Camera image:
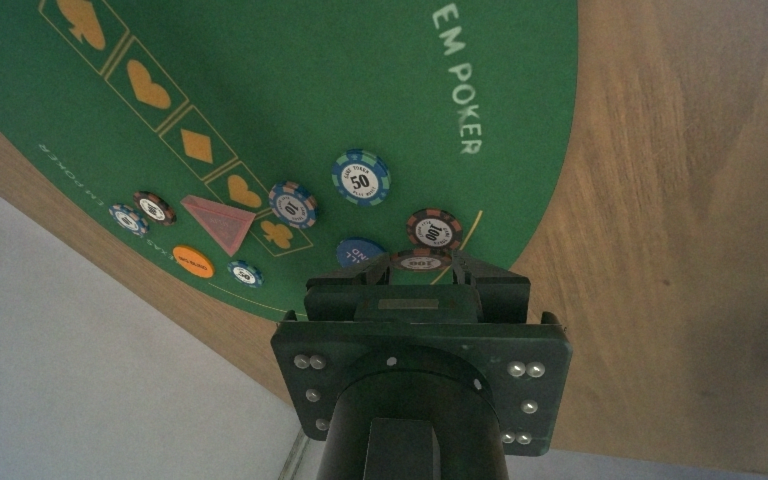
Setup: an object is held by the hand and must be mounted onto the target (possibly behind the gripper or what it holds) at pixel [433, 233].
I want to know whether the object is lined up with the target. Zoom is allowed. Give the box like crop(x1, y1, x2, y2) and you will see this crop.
crop(380, 200, 520, 340)
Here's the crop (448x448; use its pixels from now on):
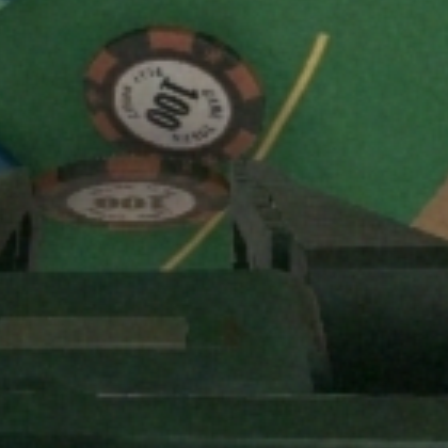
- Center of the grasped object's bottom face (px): x=130, y=188
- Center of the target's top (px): x=170, y=106
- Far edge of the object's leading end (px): x=111, y=216
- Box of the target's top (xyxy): [82, 33, 264, 171]
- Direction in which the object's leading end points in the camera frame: [0.03, -0.93, 0.37]
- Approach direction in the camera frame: [0.30, -0.66, 0.69]
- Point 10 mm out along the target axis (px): x=161, y=136
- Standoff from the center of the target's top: 26 mm
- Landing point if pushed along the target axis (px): x=156, y=104
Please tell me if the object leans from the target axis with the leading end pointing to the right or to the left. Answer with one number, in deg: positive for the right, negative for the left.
-16.6
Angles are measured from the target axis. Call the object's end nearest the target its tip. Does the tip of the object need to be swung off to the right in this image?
Yes.
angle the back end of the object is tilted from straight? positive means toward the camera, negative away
-23.9°
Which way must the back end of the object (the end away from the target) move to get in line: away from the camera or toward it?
Toward it
